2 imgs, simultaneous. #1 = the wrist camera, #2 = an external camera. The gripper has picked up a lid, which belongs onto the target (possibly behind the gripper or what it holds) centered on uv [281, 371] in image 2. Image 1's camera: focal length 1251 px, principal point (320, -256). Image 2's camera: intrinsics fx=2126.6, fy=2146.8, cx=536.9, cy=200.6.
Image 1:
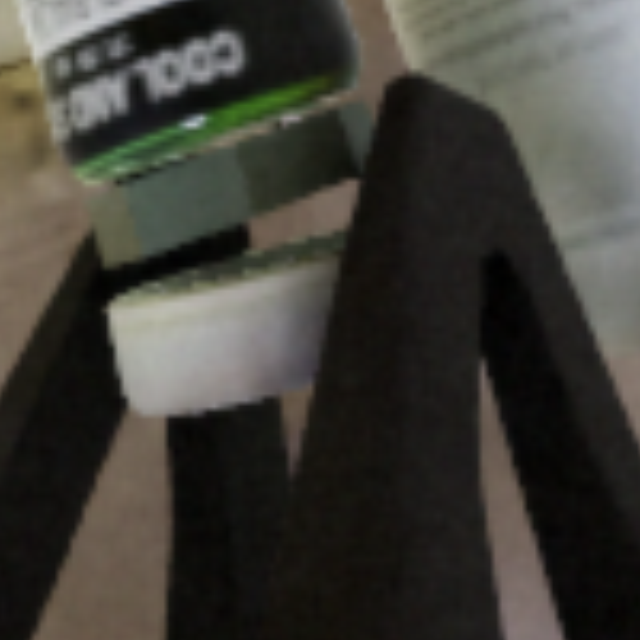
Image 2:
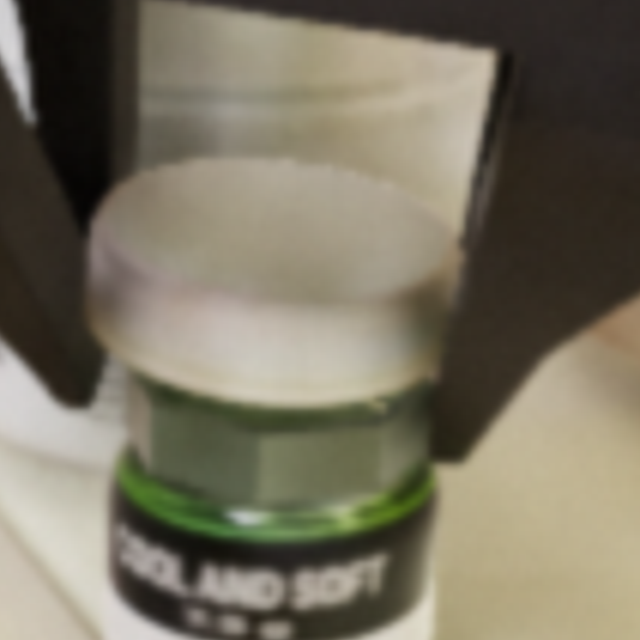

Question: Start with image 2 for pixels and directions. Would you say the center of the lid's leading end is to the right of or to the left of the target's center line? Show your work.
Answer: Leading end at (271, 320), target at (281, 371)
Gap along the axis ≈ 4.3 mm
Pushed straight on, it lands at (269, 365)
Its miss has a component of 12.7 px to the left
Scale that way ≈ 11.36 px/mm
Offset = 12.7 / 11.36 = 1.1 mm
Final answer: Left
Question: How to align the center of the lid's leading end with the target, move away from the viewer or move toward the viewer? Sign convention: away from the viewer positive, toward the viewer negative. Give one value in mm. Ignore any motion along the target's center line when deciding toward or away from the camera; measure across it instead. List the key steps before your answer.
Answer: Image 2: leading end at (271, 320), target at (281, 371)
Image 1: leading end at (282, 252), target at (248, 213)
Let g be the gap along the axis, d the offset away from image 2's camera, and s the offset to the right in image 2
s ≈ -1.1 mm
In image 2 it looks 4.5 mm out along the axis: 0.92 g + 0.38 d = 4.5
In image 1 it looks 1.8 mm across the axis (right is positive): 0.76 d - 0.65 s = 1.8
Solving: g = 4.3 mm, d = 1.4 mm
Final answer: -1.4
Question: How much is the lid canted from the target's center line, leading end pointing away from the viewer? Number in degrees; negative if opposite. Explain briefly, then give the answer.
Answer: If it were straight, the lid would be seen about 69° from end-on
It's seen about 64° from end-on
Its back end leans 69 - 64 = 5° toward the viewer, so its leading end points away from the viewer
Final answer: 5
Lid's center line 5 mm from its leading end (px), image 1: (295, 310)
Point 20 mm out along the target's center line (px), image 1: (320, 441)
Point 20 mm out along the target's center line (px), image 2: (292, 153)
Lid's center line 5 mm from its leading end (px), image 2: (276, 268)
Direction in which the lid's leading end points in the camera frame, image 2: [-0.14, 0.92, 0.37]
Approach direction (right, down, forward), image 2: [-0.08, 0.95, 0.30]
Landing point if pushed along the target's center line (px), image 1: (267, 206)
